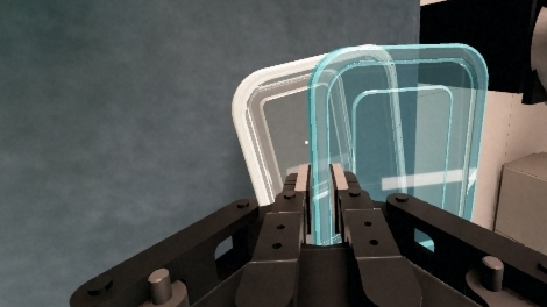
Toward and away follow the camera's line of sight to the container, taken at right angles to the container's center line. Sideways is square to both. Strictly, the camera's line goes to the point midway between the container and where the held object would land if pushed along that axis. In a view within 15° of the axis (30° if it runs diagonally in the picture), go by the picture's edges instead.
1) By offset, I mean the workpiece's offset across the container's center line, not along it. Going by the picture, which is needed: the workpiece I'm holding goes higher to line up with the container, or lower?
lower
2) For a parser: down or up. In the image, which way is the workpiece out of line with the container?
up
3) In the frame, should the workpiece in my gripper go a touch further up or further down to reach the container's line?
down
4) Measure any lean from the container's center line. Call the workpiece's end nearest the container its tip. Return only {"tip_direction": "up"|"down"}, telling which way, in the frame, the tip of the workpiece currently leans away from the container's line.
{"tip_direction": "up"}
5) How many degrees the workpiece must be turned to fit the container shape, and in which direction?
10° counterclockwise
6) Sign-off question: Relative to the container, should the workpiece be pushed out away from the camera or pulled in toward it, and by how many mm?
In toward the camera, 24.3 mm
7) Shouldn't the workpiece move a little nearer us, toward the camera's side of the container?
Yes
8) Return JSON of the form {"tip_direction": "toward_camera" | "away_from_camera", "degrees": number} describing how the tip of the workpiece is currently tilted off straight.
{"tip_direction": "away_from_camera", "degrees": 9}
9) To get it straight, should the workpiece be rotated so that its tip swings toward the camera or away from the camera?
Toward the camera
